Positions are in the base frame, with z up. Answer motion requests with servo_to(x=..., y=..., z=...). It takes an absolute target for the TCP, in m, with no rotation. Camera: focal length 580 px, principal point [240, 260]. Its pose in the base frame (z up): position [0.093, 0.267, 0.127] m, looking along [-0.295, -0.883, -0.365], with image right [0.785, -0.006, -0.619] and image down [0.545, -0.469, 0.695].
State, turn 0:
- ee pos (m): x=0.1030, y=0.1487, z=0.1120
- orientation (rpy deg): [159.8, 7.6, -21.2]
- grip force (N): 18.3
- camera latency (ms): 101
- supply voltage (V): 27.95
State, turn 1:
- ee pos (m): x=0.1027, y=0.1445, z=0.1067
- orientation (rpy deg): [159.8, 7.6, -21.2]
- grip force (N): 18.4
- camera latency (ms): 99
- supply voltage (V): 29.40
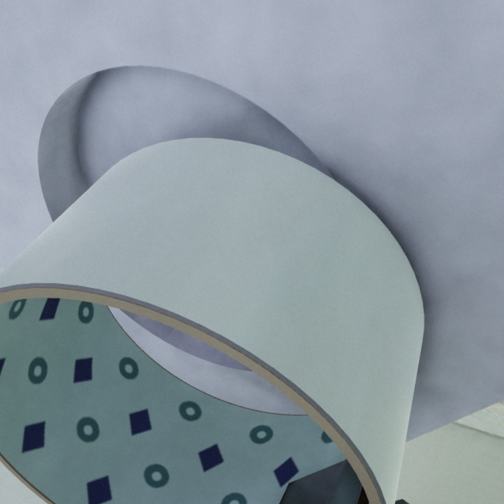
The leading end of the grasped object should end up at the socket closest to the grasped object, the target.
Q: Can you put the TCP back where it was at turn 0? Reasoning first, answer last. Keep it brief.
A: Now at x=0.1027, y=0.1445, z=0.1067
Move by x=0.0003, y=0.0042, z=0.0053
x: 0.1027 + 0.0003 = 0.1030
y: 0.1445 + 0.0042 = 0.1487
z: 0.1067 + 0.0053 = 0.1120
=> servo_to(x=0.1030, y=0.1487, z=0.1120)
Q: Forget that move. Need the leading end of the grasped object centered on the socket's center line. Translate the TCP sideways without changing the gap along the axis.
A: servo_to(x=0.0864, y=0.1479, z=0.1090)
